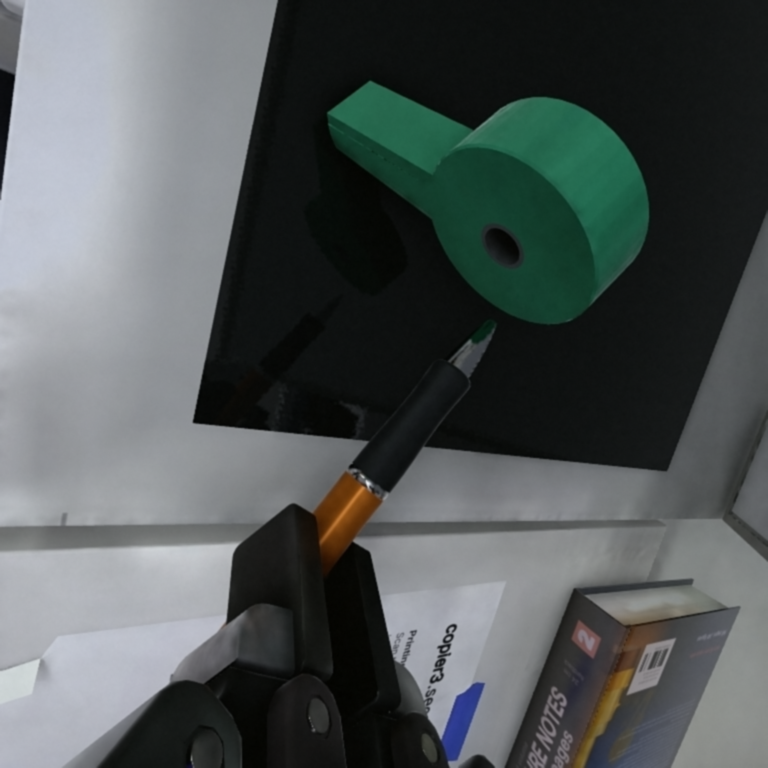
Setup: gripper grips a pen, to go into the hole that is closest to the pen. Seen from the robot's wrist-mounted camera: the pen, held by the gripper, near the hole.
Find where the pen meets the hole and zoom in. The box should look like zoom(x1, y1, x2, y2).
zoom(360, 190, 600, 430)
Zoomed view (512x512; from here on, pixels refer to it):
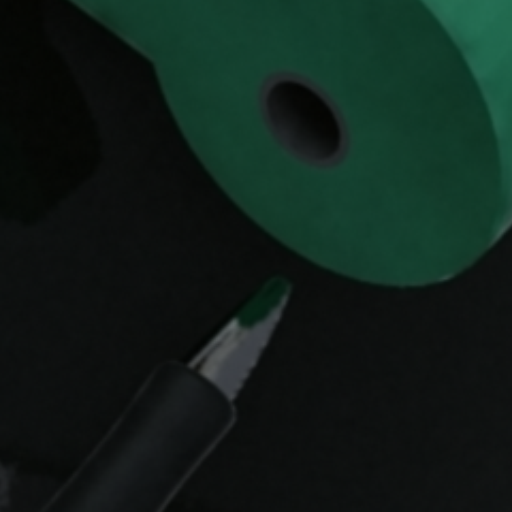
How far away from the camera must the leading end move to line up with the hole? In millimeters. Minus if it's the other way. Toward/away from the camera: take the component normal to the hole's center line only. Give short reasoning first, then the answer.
Leading end at (283, 282), hole at (302, 121)
Gap along the axis ≈ 12.3 mm
Pushed straight in, it lands at (345, 221)
Its miss has a component of 38.6 px away from the camera
Scale that way ≈ 4.66 px/mm
Offset = 38.6 / 4.66 = 8.3 mm
So: -8.3
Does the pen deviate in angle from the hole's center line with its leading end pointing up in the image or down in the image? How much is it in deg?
Up, 7 deg
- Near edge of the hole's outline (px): (321, 99)
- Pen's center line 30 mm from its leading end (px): (141, 463)
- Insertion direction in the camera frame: [0.71, -0.68, 0.19]
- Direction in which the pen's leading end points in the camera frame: [0.62, -0.76, 0.17]
